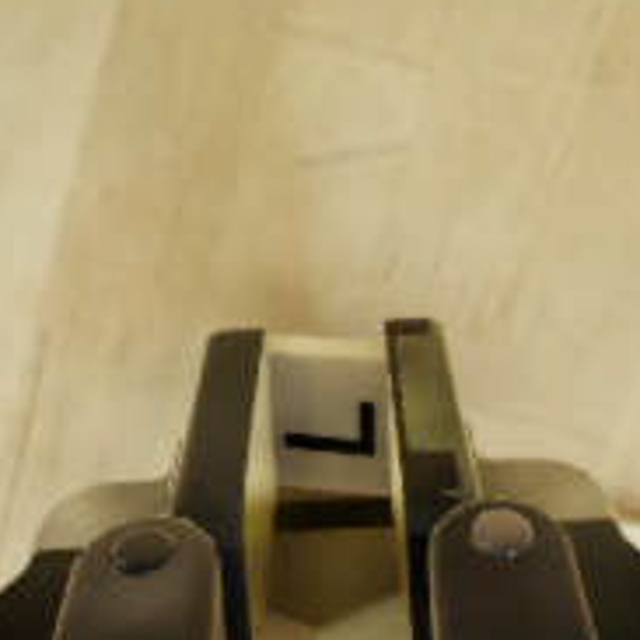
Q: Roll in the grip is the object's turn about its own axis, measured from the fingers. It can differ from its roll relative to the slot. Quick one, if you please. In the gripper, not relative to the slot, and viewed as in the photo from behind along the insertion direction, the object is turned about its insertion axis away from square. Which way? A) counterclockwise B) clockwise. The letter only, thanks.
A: B

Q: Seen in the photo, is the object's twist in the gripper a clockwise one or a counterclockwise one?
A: It's a clockwise twist.

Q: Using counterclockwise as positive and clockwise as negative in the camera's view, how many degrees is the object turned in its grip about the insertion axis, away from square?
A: -14°

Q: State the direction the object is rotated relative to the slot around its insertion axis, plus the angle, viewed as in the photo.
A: clockwise, 13°

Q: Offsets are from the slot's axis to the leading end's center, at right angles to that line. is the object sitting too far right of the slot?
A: yes

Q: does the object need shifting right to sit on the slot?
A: no

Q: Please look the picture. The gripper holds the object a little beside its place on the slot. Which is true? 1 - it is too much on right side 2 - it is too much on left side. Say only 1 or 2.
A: 1

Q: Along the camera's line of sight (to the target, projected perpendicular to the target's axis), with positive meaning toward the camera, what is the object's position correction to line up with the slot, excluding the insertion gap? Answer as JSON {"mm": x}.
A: {"mm": 3.7}

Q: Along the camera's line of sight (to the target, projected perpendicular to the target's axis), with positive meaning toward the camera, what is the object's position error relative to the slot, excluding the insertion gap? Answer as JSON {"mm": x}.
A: {"mm": -3.7}
